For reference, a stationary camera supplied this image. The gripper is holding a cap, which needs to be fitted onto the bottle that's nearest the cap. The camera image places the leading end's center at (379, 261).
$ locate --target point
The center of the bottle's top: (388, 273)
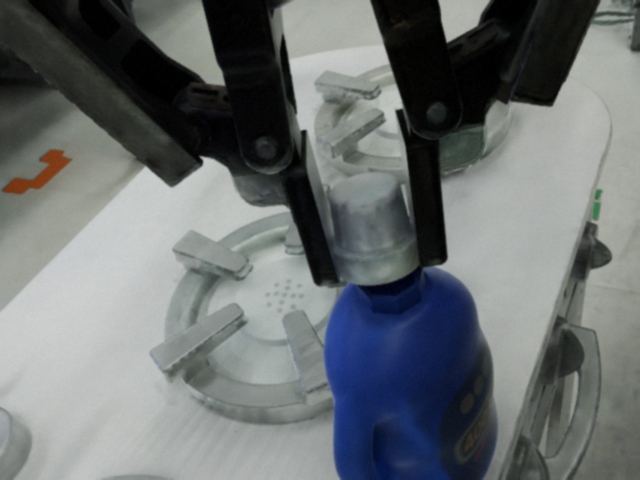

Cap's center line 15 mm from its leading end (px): (369, 215)
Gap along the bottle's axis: 4.9 mm
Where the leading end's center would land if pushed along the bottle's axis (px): (381, 273)

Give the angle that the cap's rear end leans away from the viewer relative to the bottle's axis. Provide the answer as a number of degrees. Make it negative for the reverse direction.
14

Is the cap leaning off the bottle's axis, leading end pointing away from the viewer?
No

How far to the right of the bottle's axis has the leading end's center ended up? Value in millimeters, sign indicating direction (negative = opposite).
-1.9

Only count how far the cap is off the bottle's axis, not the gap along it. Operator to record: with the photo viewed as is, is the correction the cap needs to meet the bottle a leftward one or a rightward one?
Rightward

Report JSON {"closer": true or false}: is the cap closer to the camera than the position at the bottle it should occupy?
{"closer": false}

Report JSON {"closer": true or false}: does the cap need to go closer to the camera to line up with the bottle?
{"closer": true}
